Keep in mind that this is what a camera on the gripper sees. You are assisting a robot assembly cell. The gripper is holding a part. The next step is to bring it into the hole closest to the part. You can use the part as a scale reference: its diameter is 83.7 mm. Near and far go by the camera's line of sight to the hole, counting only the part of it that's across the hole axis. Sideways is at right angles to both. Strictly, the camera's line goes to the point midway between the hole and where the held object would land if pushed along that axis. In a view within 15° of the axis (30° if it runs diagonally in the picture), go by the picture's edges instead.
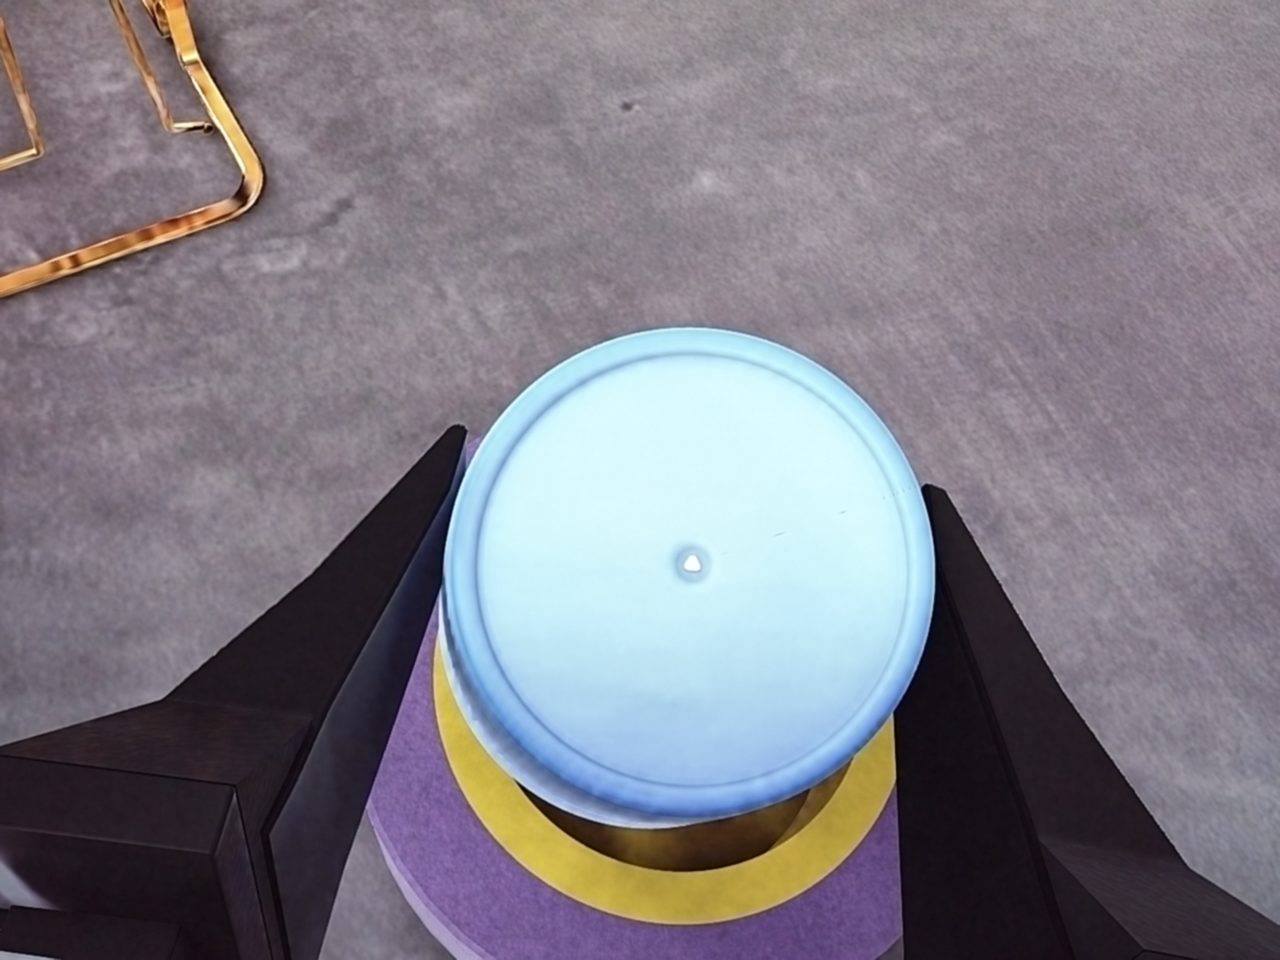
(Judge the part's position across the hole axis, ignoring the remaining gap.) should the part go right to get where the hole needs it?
yes
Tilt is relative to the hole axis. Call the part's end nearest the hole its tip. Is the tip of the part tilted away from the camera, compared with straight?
Yes
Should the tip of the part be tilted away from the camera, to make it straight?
No
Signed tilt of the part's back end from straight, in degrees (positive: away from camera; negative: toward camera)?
-16.7°
